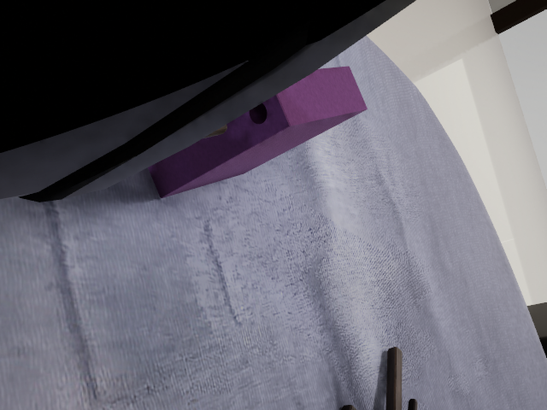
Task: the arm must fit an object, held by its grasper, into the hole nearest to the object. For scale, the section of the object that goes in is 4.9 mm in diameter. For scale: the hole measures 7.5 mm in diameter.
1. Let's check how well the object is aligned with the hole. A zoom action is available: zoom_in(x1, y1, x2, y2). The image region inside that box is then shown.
zoom_in(200, 70, 300, 170)
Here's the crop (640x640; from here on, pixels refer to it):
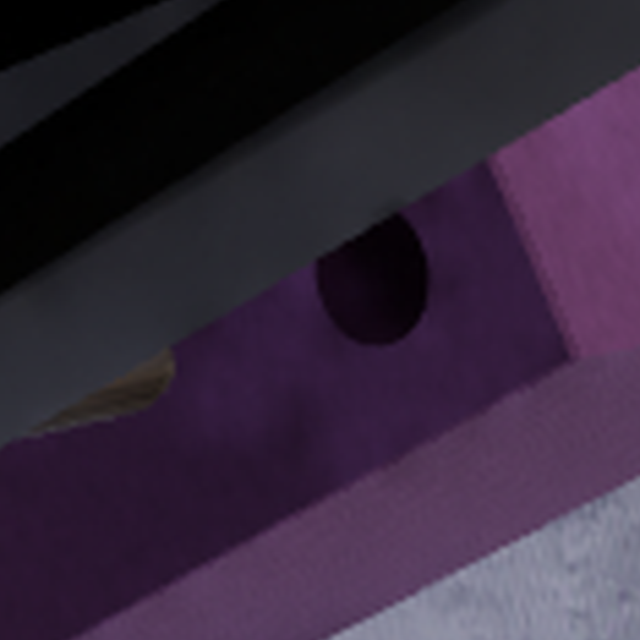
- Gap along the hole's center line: 11 mm
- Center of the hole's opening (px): [371, 273]
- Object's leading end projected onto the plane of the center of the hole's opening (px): [292, 334]
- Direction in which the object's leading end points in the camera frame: [0.68, -0.25, 0.69]
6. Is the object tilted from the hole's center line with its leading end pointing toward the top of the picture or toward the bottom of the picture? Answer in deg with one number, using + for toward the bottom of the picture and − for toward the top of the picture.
-1
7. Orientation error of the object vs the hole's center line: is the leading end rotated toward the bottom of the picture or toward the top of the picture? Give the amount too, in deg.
1 deg up
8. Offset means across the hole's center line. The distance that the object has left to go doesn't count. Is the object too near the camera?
No
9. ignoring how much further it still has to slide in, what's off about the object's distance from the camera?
it's too far
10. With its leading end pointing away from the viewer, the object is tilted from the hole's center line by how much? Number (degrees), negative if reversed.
-6
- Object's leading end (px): [152, 361]
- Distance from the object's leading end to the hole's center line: 6 mm
